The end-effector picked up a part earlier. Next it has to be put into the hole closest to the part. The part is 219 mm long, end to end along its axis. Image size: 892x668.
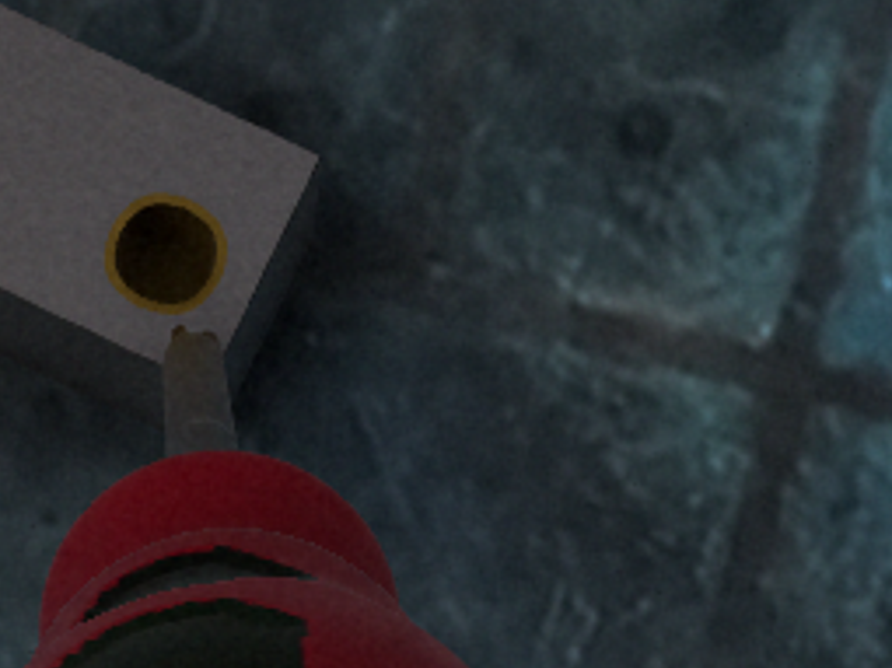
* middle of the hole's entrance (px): (165, 253)
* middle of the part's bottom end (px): (190, 343)
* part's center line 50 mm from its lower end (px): (198, 424)
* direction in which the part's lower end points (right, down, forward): [-0.04, -0.32, 0.95]
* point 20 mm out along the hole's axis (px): (163, 193)
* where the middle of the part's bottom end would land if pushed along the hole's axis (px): (190, 347)
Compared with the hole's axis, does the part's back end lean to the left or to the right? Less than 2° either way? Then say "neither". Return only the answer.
neither
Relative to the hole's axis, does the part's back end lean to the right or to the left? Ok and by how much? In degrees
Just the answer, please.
0°
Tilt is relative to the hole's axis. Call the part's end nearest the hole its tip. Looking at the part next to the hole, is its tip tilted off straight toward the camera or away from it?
Its tip is tilted off away from the camera.
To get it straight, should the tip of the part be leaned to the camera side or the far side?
Lean it 23° to the camera side.
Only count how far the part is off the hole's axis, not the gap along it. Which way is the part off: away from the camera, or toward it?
toward
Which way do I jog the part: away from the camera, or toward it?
away
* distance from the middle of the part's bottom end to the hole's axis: 10 mm
